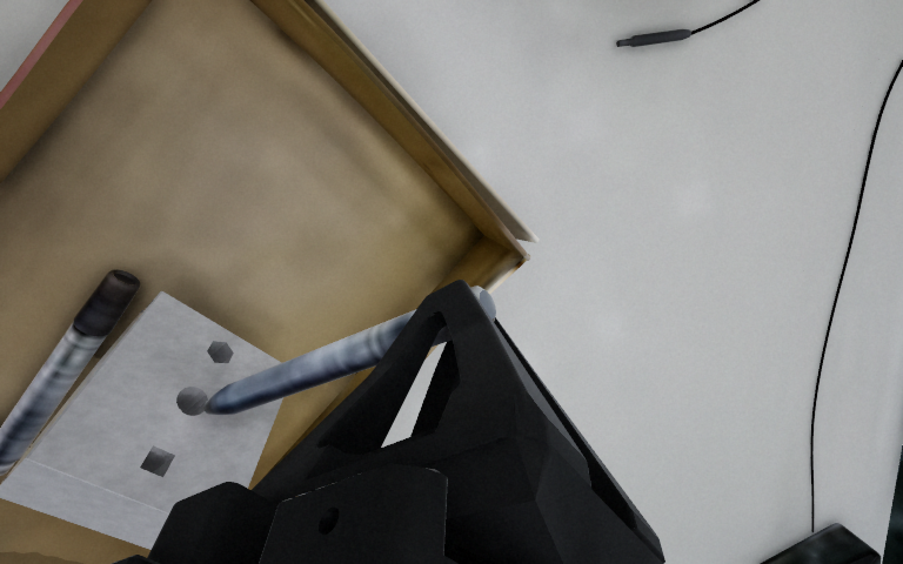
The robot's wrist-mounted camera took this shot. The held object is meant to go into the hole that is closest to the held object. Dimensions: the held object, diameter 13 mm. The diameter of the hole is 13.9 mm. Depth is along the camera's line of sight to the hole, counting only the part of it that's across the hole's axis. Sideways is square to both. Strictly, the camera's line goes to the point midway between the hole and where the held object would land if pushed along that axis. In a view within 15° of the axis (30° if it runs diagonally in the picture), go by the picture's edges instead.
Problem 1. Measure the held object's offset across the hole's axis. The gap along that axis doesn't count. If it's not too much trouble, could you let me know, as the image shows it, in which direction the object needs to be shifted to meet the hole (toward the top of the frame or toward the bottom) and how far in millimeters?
Toward the top of the frame, 7.3 mm
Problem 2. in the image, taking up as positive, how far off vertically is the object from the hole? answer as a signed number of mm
-7.3 mm
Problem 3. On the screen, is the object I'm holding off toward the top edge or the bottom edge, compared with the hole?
bottom
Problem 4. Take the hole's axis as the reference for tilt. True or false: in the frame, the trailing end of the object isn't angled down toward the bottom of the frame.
False
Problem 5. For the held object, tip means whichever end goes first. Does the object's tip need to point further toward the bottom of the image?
Yes
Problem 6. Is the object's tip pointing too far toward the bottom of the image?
No
